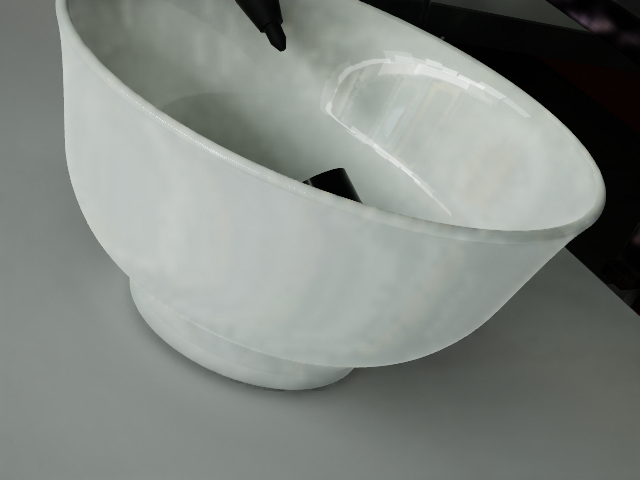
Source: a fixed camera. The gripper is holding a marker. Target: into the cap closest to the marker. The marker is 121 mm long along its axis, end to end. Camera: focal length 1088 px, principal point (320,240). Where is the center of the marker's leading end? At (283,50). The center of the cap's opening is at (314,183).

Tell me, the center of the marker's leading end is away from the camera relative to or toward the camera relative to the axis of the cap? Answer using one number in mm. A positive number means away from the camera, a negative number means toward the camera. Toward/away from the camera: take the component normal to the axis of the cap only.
-2

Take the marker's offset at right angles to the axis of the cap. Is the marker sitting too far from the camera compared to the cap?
No

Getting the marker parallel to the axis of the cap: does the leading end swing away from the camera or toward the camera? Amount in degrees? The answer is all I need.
0 deg

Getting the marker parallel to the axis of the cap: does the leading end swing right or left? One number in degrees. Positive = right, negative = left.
0

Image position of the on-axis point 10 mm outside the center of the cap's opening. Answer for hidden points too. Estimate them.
(297,145)

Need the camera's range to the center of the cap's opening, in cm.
25.4 cm

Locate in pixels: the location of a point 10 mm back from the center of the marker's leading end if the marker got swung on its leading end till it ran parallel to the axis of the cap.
(266,14)

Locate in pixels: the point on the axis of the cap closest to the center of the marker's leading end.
(259,65)
